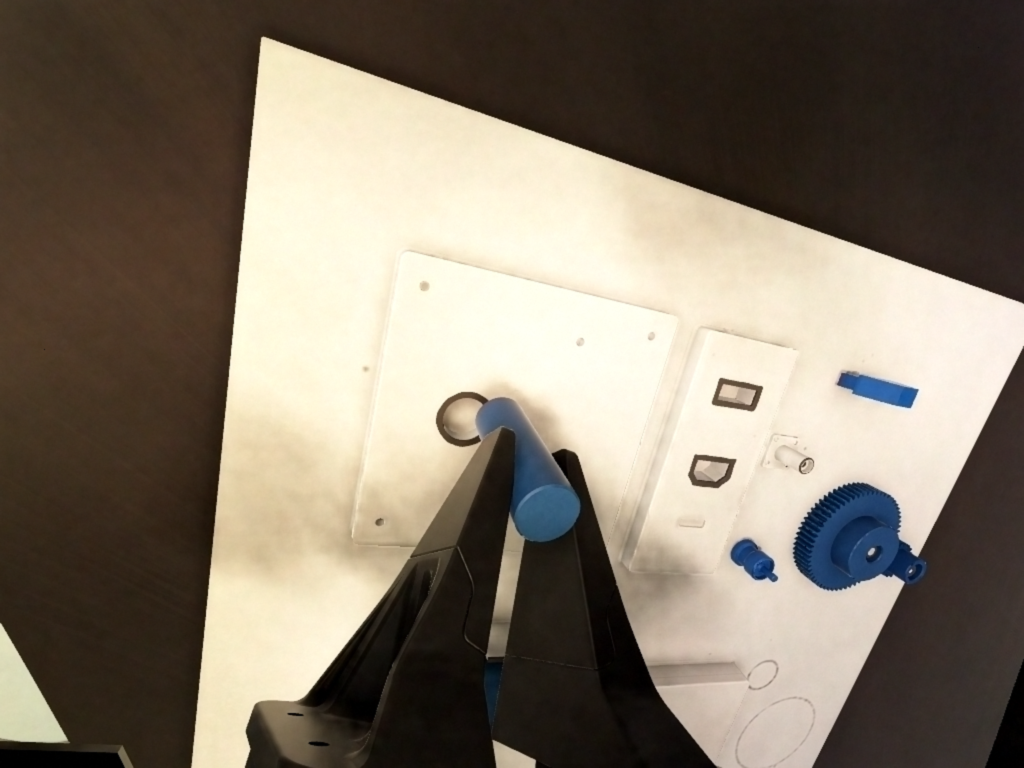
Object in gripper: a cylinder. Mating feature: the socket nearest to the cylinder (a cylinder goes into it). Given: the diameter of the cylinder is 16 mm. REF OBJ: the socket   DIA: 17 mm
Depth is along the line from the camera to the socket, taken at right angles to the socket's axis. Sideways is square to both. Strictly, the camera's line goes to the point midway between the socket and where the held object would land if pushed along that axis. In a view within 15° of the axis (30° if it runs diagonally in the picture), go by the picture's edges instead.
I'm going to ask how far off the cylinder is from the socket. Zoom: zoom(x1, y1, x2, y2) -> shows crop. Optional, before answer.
zoom(350, 310, 610, 570)
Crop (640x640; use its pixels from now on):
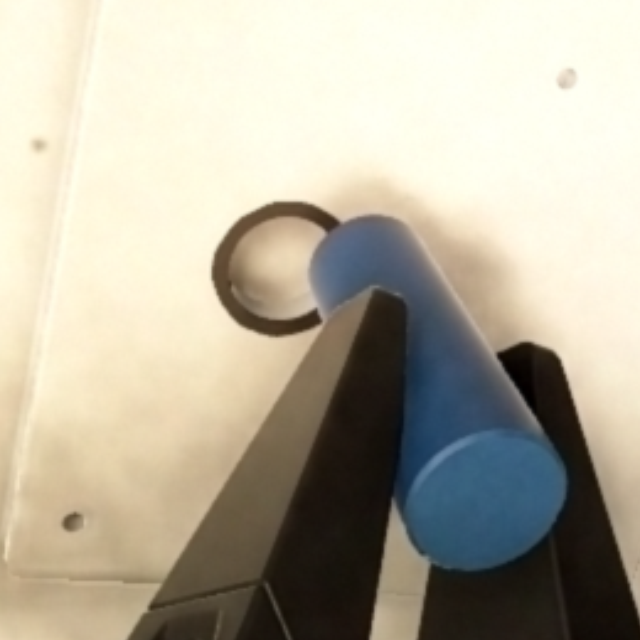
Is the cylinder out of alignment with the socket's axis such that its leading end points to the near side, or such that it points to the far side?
Near side
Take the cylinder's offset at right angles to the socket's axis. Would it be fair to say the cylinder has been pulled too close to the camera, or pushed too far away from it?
pulled
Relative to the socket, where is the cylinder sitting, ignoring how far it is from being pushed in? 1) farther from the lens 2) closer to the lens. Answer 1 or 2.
2
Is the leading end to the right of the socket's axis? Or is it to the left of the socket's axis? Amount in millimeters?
10.3 mm right
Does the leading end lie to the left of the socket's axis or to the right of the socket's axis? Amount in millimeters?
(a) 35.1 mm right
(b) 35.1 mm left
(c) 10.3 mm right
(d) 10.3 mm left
c
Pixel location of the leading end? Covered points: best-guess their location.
(367, 268)
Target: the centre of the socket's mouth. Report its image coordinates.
(284, 270)
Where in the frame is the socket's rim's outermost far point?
(310, 314)
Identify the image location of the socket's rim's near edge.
(258, 223)
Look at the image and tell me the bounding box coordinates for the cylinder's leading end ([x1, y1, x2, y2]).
[307, 213, 426, 322]
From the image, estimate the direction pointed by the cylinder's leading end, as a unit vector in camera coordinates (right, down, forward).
[-0.25, -0.38, 0.89]
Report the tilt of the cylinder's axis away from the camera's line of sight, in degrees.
30
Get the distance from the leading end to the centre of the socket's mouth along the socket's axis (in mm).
24.0
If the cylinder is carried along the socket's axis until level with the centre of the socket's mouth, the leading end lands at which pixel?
(330, 212)
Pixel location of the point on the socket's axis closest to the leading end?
(314, 334)
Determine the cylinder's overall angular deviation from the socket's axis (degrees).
6
